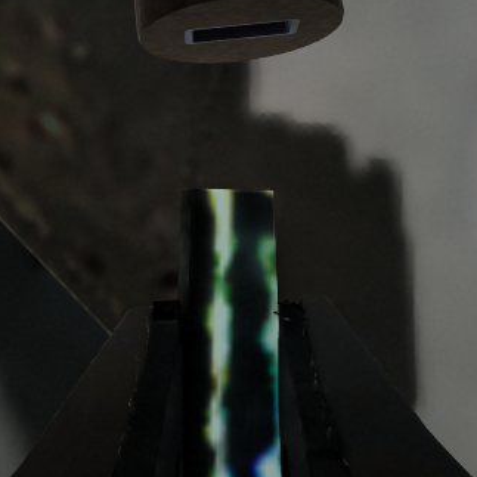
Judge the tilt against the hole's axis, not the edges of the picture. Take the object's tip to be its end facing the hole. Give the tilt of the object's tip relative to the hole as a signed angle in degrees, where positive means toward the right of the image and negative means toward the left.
+6°
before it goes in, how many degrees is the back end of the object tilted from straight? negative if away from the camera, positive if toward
-3°
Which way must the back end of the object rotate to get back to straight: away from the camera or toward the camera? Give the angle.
Toward the camera, 3°
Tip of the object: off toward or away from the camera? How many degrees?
Toward, 3°
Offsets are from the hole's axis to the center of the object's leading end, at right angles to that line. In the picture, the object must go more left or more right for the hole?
More right
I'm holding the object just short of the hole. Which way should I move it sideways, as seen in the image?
Right.
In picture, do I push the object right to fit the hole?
Yes
